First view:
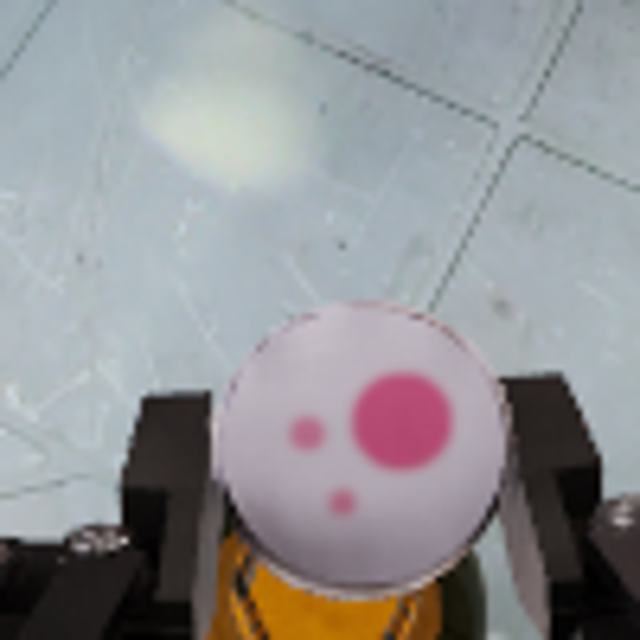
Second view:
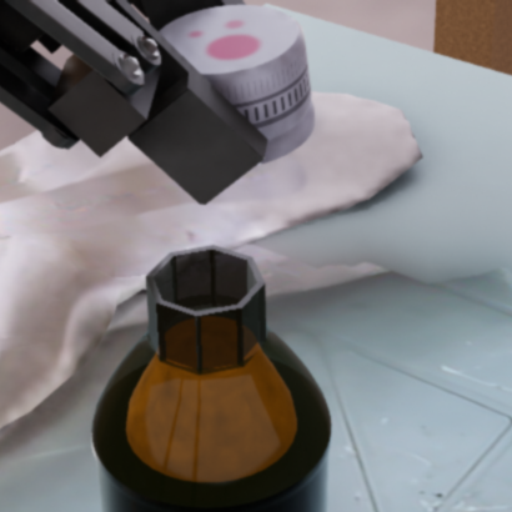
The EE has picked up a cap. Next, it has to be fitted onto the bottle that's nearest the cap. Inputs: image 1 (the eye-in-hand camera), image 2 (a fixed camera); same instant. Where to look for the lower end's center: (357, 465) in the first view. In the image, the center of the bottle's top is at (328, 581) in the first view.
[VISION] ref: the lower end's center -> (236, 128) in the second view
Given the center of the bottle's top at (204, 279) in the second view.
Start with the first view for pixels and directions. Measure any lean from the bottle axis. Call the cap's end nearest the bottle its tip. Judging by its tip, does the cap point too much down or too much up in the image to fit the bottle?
up

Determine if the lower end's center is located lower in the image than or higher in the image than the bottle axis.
Higher

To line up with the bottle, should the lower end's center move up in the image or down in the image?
Down

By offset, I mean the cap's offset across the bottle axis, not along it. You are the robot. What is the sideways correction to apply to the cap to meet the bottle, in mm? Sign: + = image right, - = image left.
-1.9 mm

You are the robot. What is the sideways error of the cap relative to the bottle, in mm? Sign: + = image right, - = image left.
+1.9 mm

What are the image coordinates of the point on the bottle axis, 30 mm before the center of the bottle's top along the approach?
(338, 544)

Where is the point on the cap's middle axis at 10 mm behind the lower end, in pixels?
(360, 454)

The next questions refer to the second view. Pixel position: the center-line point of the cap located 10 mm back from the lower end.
(229, 80)

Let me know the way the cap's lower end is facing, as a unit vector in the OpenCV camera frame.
[0.12, 0.81, 0.57]

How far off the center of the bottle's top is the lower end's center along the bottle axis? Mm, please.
36.4 mm

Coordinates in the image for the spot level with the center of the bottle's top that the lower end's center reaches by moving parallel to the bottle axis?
(240, 287)

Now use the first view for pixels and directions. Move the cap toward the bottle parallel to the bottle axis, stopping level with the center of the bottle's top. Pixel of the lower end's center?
(342, 523)
